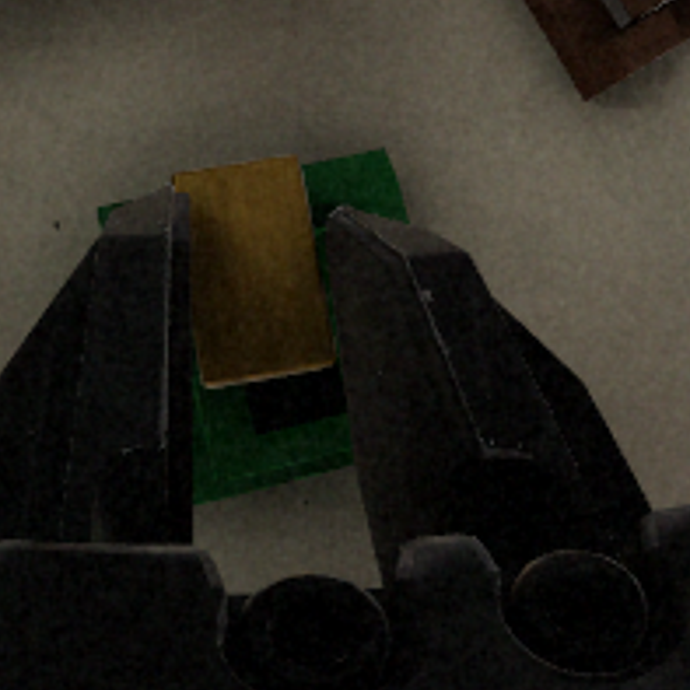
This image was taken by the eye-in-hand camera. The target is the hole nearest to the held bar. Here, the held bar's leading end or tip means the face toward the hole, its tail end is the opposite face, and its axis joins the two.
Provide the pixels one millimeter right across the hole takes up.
7.3
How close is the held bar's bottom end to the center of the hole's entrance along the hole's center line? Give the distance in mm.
Can't tell exactly from nearly end-on: roughly 0 to 5 mm. A look from the side would help.
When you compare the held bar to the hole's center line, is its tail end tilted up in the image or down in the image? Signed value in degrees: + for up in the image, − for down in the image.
3
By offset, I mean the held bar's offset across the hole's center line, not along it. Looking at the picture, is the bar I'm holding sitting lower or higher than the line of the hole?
higher
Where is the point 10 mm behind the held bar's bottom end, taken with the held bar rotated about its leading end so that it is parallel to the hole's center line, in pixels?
[258, 275]
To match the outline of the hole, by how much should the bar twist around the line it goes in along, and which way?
Anticlockwise, 4°.
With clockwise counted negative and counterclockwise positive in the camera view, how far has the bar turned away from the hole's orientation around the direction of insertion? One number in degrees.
-4°
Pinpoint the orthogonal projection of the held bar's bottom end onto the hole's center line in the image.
[300, 334]
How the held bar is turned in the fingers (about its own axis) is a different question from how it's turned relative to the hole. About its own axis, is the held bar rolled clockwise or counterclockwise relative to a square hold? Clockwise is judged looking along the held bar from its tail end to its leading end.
Counterclockwise
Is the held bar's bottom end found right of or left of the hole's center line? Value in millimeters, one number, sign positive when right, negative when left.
-7.3
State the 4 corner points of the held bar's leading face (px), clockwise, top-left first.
[171, 199], [287, 181], [322, 369], [201, 390]
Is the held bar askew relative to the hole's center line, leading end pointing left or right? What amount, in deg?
5° right
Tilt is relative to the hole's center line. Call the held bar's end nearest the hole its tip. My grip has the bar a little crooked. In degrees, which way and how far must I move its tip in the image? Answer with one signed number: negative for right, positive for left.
5°
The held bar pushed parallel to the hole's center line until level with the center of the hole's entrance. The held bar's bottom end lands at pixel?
[244, 284]
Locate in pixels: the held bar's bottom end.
[246, 283]
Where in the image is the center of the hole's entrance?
[298, 334]
